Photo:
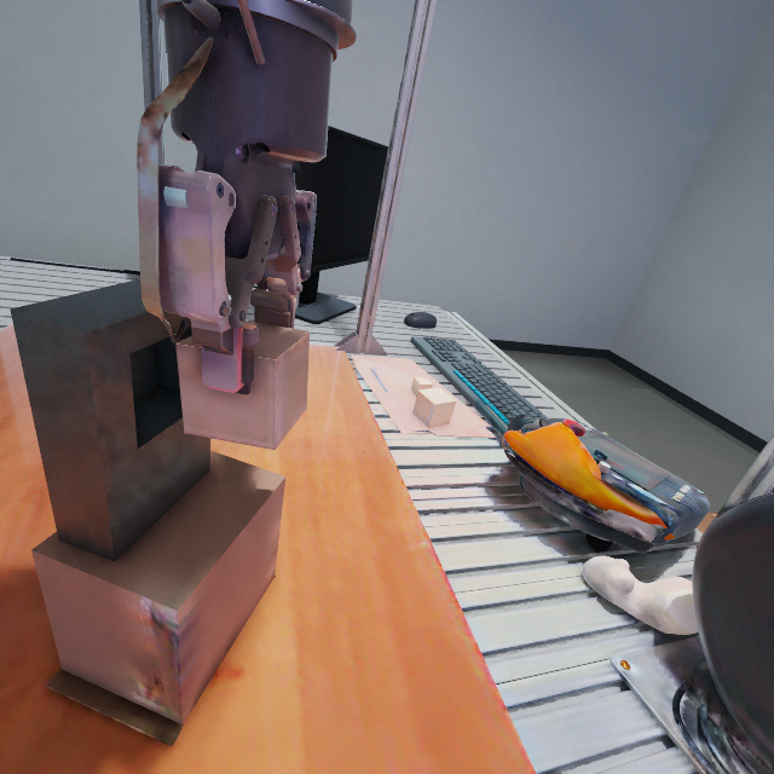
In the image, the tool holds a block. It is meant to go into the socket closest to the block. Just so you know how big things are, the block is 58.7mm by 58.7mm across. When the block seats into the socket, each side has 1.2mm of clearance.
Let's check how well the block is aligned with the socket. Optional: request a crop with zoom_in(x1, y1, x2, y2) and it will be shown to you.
zoom_in(70, 270, 310, 510)
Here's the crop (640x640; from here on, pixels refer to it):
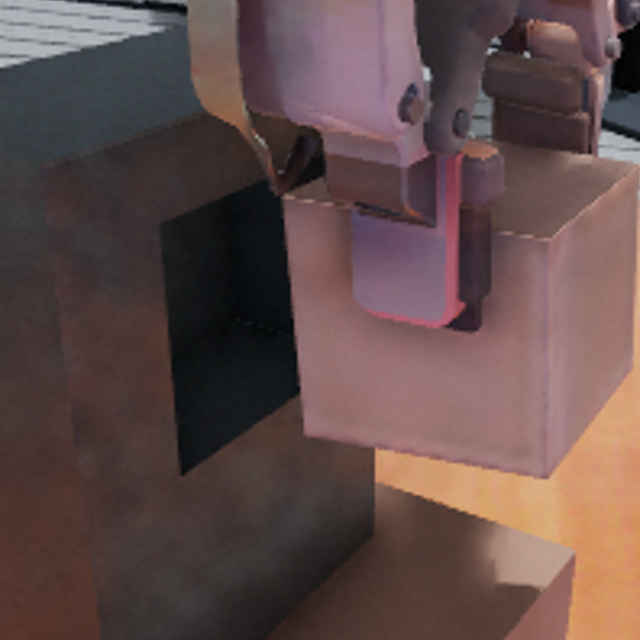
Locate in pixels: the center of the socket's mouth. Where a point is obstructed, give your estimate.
(271, 300)
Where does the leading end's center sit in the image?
(365, 274)
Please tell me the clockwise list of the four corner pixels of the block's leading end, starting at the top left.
(280, 194), (420, 128), (429, 334), (304, 436)
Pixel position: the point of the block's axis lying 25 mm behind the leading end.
(462, 290)
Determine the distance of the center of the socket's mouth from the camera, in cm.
29.1 cm
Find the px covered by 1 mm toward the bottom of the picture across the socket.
4.4
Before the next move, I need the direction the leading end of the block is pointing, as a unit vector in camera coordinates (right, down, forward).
[-0.98, -0.16, 0.10]
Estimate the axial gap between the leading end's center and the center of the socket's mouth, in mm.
10.9
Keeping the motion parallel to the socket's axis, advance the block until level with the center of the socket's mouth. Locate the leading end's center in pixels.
(325, 262)
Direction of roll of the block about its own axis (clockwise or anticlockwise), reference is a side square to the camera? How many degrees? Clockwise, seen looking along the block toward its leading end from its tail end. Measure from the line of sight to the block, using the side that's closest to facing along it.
26 degrees anticlockwise
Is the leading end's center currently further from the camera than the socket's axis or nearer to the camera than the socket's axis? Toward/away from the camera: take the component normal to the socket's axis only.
Further
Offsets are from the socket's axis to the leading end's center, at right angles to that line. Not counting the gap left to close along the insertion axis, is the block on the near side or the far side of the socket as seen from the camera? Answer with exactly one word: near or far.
far
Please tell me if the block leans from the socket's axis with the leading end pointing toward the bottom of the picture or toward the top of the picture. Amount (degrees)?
7 degrees down
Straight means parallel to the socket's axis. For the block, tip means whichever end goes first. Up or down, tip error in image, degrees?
Down 7°
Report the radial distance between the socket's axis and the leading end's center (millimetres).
19.5
